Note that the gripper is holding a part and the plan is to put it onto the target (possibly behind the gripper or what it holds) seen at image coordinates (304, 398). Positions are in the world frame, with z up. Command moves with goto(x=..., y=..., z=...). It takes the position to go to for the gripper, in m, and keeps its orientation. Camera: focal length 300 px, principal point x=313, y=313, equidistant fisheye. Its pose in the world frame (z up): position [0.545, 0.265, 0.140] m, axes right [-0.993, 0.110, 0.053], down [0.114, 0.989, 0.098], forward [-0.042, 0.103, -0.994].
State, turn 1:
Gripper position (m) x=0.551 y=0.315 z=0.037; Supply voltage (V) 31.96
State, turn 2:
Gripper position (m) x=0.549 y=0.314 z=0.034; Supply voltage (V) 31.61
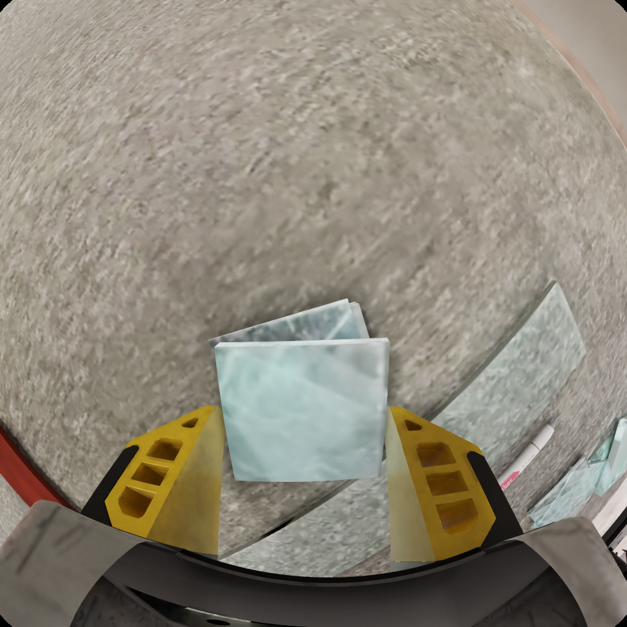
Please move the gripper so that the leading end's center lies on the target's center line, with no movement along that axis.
goto(x=0.548, y=0.310, z=0.034)
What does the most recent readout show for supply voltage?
31.61 V
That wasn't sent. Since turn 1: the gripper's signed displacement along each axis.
x=-0.002 y=-0.001 z=-0.003
